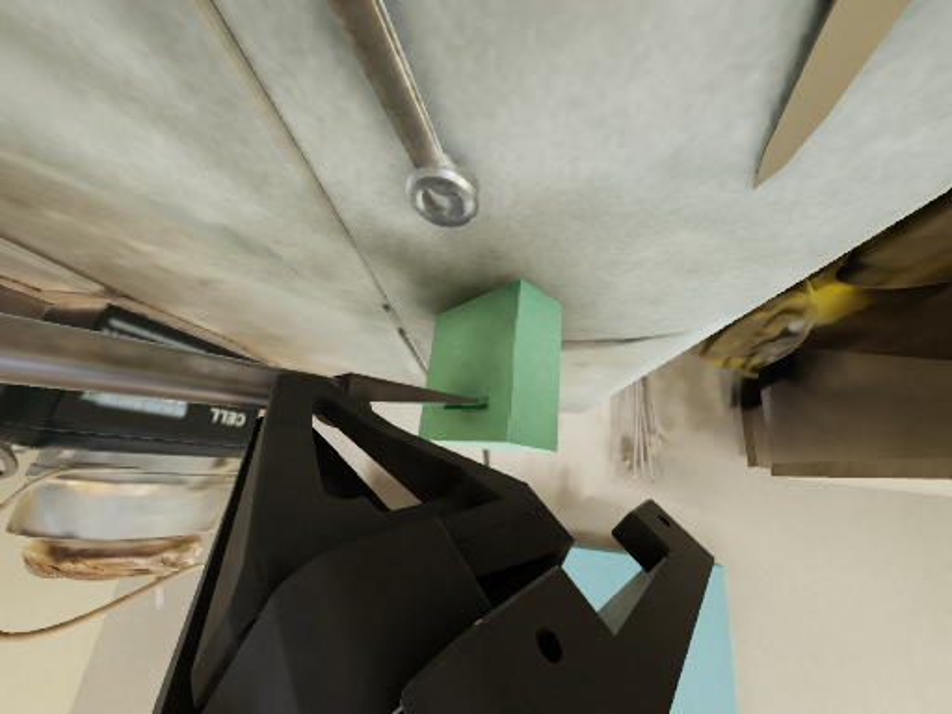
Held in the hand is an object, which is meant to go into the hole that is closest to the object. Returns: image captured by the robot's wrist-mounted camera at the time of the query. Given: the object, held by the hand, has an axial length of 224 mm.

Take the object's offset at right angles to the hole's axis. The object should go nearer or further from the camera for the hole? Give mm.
Nearer, 4 mm.

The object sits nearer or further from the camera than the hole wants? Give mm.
Further, 4 mm.

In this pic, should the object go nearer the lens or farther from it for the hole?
Nearer

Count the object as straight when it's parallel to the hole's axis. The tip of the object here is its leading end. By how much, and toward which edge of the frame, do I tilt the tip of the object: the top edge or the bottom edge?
4.5° toward the bottom edge

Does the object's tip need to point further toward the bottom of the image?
Yes

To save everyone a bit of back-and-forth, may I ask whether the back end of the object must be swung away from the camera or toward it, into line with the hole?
Away

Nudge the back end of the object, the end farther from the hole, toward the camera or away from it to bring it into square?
Away from it
